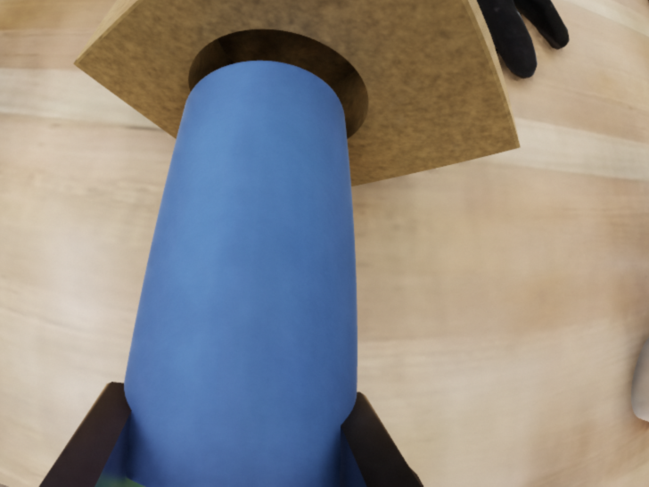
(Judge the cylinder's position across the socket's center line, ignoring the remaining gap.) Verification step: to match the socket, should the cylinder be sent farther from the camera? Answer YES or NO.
NO
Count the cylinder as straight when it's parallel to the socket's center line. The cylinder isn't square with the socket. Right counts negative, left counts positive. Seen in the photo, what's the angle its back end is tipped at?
-7.0°
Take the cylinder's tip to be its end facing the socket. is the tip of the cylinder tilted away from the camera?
yes
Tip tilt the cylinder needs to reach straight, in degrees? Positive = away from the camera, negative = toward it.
-6.1°
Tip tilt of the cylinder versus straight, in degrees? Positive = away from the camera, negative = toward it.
+6.1°
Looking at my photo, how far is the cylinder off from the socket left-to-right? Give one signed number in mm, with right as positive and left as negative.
-2 mm
